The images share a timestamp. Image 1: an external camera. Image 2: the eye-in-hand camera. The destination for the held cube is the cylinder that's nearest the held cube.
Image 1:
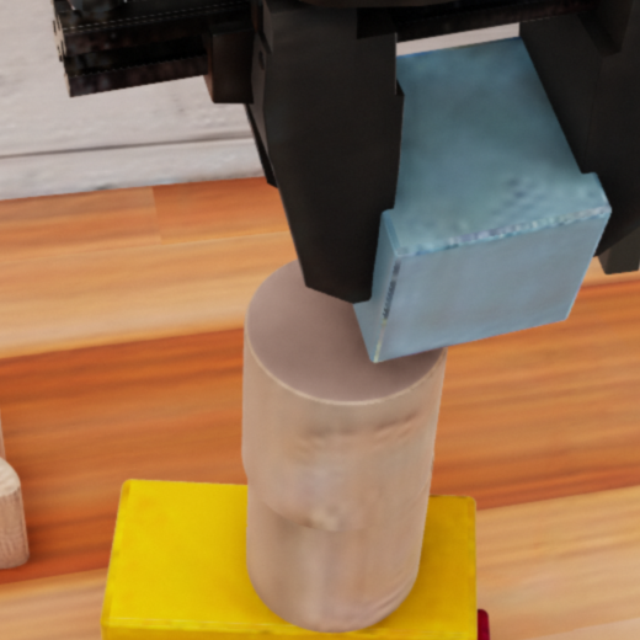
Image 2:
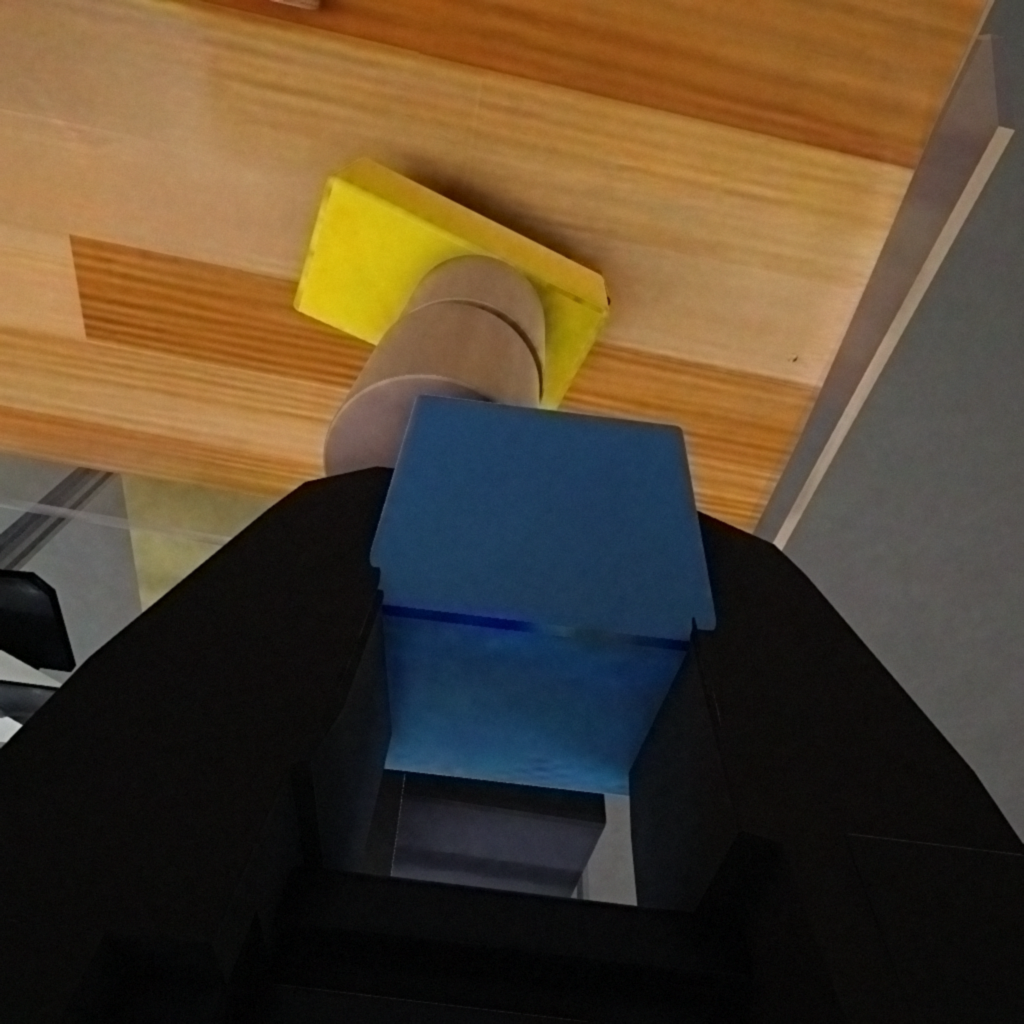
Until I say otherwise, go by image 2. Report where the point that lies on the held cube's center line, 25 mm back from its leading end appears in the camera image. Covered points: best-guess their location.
(518, 685)
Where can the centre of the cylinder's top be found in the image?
(429, 477)
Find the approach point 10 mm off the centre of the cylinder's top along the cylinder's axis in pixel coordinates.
(418, 519)
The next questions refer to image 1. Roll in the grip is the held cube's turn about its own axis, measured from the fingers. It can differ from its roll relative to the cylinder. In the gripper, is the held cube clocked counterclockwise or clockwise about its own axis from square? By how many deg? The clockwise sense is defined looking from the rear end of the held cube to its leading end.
Clockwise, 1°
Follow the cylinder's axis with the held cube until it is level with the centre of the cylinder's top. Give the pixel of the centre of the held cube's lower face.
(434, 291)
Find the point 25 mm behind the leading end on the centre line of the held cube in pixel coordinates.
(464, 151)
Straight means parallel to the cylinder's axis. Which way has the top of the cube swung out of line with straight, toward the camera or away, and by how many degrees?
Toward the camera, 11°
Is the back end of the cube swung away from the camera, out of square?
No
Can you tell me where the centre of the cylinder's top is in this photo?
(347, 322)
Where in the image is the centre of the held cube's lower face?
(439, 253)
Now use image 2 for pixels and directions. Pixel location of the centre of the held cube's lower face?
(533, 505)
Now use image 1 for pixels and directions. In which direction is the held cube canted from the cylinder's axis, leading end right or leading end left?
Left
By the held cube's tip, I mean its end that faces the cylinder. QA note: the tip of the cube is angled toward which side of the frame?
Left
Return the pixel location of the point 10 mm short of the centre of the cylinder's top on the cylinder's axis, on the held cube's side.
(351, 274)
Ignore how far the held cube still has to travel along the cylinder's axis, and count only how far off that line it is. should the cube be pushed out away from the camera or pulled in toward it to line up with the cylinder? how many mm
pulled in toward the camera, 7.6 mm
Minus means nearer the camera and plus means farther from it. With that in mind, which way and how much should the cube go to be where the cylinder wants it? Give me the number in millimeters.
-7.6 mm
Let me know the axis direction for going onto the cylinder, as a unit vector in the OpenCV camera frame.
[-0.10, 0.73, 0.67]
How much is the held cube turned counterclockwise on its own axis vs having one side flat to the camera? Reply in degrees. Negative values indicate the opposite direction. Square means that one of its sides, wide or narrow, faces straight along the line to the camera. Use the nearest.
29
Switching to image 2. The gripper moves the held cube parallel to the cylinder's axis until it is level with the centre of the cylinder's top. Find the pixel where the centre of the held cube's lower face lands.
(534, 472)
